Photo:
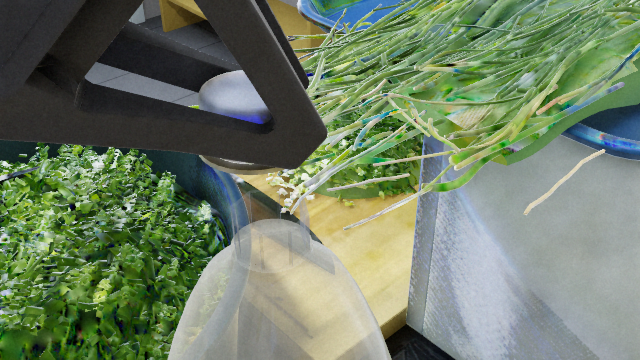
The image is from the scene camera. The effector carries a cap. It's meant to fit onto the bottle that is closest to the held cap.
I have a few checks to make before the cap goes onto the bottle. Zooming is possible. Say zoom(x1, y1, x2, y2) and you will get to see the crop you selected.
zoom(140, 70, 380, 310)
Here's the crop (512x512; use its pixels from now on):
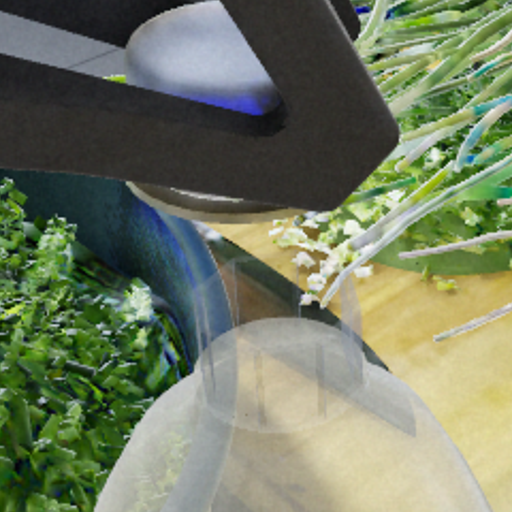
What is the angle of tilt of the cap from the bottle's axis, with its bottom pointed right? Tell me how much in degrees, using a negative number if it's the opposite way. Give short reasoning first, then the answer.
Bottom at [244, 161]
10 mm back along its center line: [240, 95]
If it were straight, that would be at [239, 98]
The difference has a component of 1.3 px right
At about 7.56 px/mm, that's 1.3 / 7.56 = 0.2 mm
Its back end leans asin(0.2 / 10) = 1° that way, so its bottom points left
Answer: -1
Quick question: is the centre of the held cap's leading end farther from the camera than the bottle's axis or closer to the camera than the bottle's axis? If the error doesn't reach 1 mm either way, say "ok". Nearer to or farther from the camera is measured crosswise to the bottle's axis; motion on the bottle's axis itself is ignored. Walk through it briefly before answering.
Bottom at [244, 161], bottle at [276, 300]
Gap along the axis ≈ 26.5 mm
Pushed straight on, it lands at [255, 312]
Its miss has a component of 10.9 px closer to the camera
Scale that way ≈ 4.21 px/mm
Offset = 10.9 / 4.21 = 2.6 mm
Answer: closer
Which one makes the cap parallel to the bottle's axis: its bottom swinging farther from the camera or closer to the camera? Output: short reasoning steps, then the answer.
If it were straight, the cap would be seen about 57° from end-on
It's seen about 61° from end-on
Its back end leans 61 - 57 = 4° farther from the camera, so its bottom points closer to the camera
Answer: farther
